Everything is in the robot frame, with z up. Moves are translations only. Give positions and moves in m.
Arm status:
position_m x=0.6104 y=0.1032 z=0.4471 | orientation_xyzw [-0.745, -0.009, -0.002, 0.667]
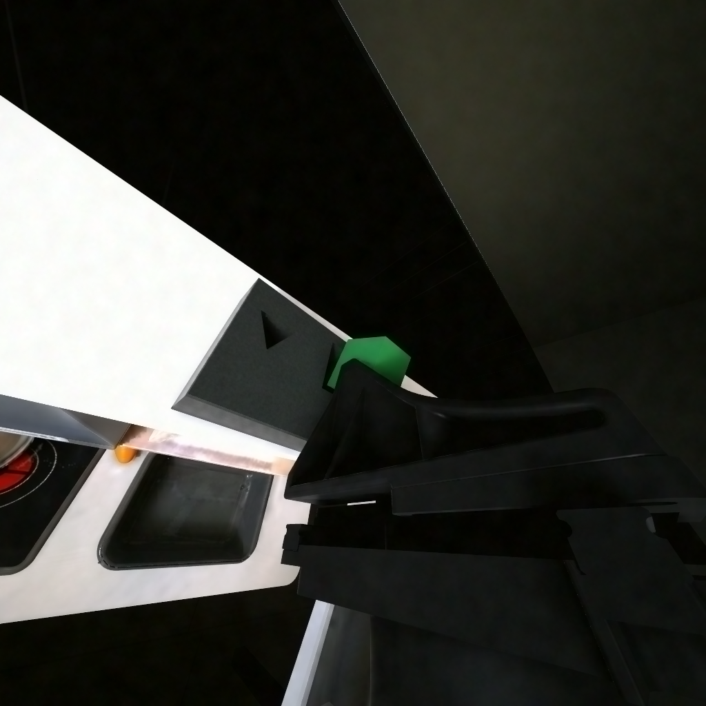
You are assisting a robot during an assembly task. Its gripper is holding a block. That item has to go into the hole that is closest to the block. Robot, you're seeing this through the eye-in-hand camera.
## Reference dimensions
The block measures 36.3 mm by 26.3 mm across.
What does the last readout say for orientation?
[-0.745, -0.009, -0.002, 0.667]
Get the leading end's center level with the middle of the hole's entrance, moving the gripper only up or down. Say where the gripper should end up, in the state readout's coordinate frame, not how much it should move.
x=0.6104 y=0.1032 z=0.4383
